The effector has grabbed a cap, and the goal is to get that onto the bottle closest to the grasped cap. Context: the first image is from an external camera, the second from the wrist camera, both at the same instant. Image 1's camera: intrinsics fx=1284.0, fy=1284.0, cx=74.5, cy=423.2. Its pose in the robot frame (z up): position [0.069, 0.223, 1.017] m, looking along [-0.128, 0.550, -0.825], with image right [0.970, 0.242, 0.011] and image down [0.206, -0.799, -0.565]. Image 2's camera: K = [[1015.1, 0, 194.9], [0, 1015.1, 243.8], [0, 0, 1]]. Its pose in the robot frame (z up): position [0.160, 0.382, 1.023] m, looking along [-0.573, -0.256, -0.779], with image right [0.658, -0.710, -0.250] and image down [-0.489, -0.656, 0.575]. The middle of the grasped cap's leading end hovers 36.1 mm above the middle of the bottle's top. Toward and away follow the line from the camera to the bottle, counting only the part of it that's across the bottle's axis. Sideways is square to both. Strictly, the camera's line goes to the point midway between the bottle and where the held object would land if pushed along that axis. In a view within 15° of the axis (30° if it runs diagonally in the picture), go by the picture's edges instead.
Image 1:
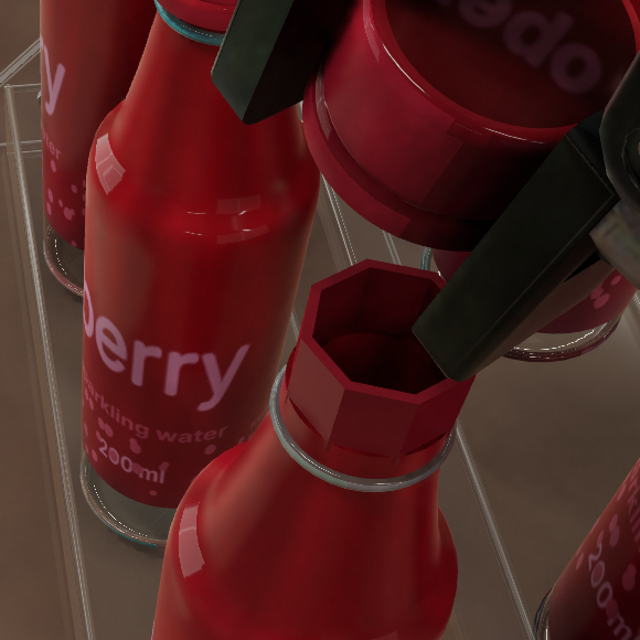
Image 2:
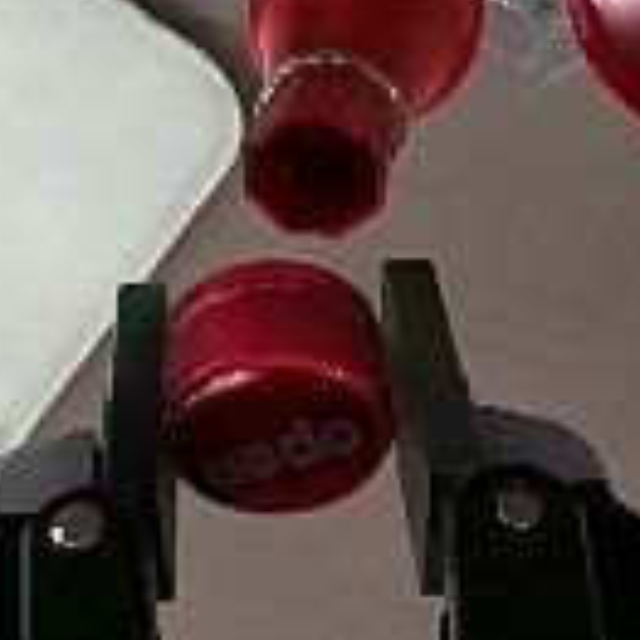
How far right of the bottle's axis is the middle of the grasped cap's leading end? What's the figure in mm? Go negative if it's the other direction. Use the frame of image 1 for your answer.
-2.3
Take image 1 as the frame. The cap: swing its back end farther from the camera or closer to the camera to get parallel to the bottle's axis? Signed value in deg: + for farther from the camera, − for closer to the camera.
8
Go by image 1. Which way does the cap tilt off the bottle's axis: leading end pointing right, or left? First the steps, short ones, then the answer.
Leading end at (436, 131)
10 mm back along its center line: (477, 70)
If it were straight, that would be at (461, 55)
The difference has a component of 19.7 px right
At about 10.39 px/mm, that's 19.7 / 10.39 = 1.9 mm
Its back end leans asin(1.9 / 10) = 11° that way, so its leading end points left
Final answer: Left
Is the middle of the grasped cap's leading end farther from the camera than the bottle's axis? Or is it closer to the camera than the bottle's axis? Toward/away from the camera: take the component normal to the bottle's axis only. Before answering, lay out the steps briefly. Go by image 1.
Image 1: leading end at (436, 131), bottle at (391, 328)
Image 2: leading end at (271, 348), bottle at (313, 178)
Let g be the gap along the axis, d the offset away from image 1's camera, and s the offset to the right in image 1
s ≈ -2.3 mm
In image 1 it looks 21.0 mm out along the axis: 0.65 g + 0.76 d + 0.01 s = 21.0
In image 2 it looks 23.0 mm out along the axis: 0.55 g - 0.54 d - 0.64 s = 23.0
Solving: g = 36.0 mm, d = -3.2 mm
Final answer: Closer
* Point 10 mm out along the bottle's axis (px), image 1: (409, 278)
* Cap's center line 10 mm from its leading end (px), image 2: (274, 401)
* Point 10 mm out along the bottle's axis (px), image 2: (303, 213)
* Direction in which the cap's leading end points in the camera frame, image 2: [0.02, -0.58, 0.82]
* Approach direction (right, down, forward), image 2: [0.25, -0.58, 0.78]
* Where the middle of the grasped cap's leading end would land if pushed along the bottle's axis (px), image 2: (314, 200)
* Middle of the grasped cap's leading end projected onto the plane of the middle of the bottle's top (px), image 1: (368, 343)
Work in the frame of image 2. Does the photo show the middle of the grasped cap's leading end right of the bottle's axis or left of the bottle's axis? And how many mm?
1.2 mm right
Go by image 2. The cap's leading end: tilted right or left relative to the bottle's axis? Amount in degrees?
13 deg left
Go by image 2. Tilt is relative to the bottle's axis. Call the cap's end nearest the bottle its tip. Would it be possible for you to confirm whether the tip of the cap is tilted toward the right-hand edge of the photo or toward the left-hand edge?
It is tilted toward the left-hand edge.
